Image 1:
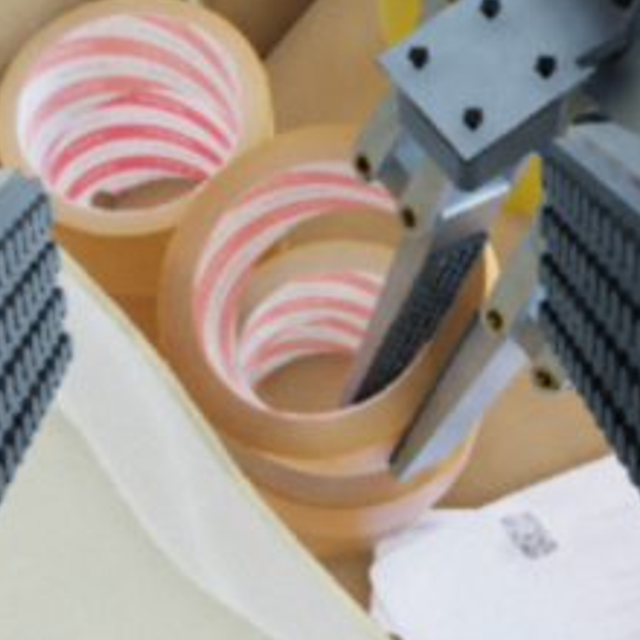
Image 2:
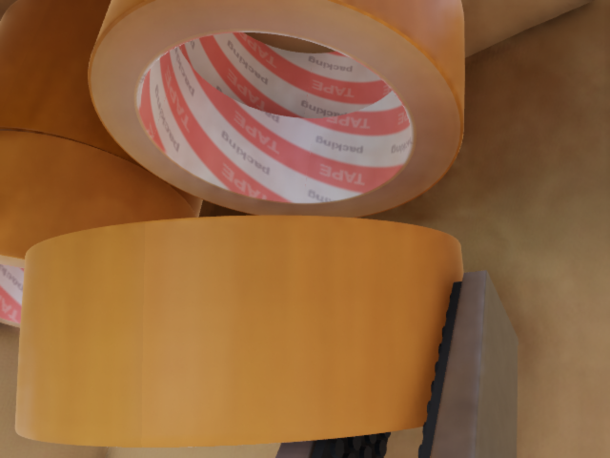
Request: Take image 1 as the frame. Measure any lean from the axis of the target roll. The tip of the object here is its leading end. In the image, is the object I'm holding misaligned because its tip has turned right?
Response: Yes

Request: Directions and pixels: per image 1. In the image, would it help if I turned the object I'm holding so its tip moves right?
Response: No

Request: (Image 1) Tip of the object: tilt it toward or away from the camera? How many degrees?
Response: Toward, 10°

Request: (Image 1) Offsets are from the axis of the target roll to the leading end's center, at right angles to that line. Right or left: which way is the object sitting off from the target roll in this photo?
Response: right
